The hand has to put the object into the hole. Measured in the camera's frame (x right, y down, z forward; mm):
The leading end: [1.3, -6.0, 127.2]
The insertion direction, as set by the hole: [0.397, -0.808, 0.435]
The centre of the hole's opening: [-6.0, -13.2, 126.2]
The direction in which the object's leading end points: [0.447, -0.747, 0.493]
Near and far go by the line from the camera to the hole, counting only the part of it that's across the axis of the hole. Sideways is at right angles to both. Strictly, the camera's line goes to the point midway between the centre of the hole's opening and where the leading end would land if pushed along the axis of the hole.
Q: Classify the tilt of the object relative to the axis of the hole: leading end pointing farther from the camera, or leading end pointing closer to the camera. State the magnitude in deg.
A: 4 degrees farther

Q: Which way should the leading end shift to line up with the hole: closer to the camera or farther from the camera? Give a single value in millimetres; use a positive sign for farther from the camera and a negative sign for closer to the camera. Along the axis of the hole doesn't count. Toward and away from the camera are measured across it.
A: -1.8

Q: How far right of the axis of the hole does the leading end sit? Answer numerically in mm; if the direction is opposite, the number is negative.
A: 9.9

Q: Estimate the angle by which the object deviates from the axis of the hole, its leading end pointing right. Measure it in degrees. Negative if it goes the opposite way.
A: 4
